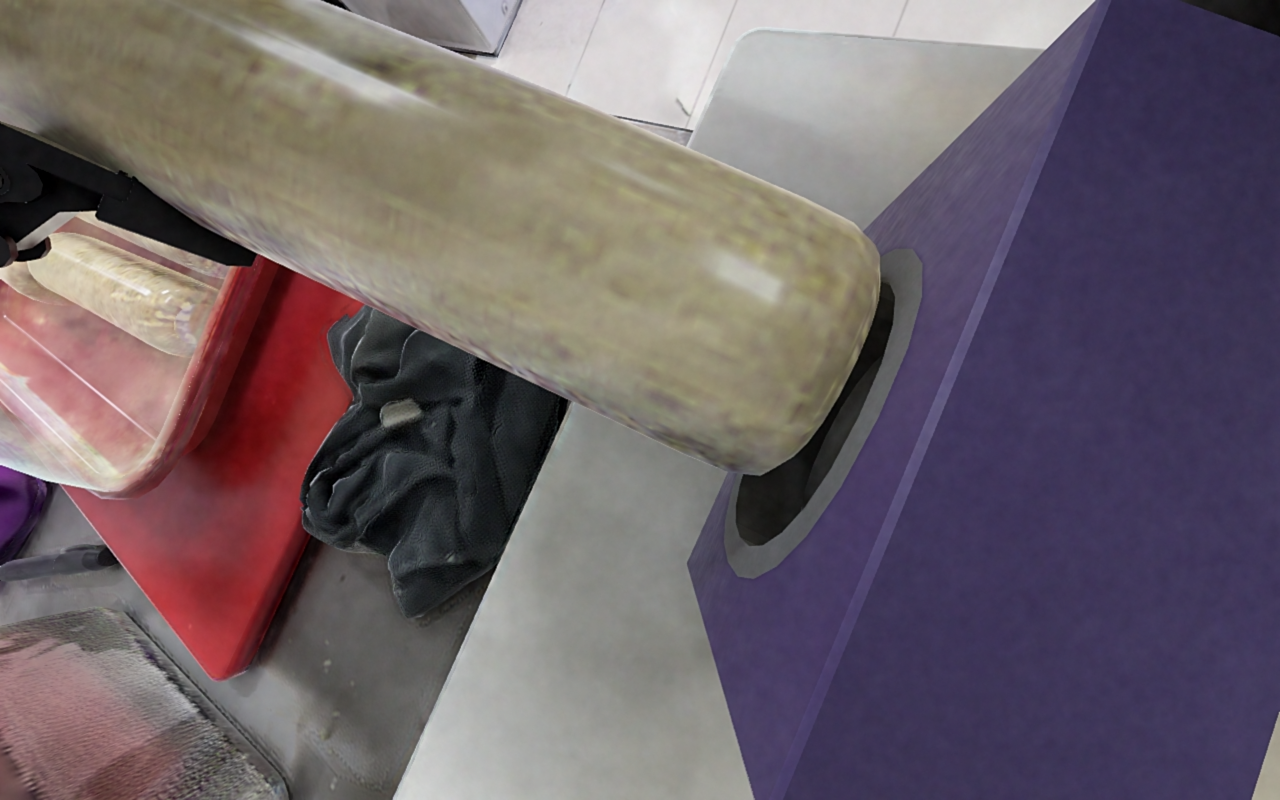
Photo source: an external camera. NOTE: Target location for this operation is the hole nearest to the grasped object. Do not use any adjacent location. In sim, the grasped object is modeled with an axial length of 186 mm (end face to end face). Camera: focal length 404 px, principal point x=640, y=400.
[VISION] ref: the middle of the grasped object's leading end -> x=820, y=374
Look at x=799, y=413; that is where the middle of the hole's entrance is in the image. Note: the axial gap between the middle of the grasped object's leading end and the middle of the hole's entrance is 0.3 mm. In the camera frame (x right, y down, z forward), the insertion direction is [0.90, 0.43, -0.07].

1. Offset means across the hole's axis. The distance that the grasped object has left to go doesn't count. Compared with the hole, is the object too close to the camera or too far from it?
Too close

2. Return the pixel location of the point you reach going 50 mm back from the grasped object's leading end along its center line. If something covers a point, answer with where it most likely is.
x=565, y=261

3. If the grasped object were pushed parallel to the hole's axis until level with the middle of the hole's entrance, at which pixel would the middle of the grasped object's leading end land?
x=822, y=375
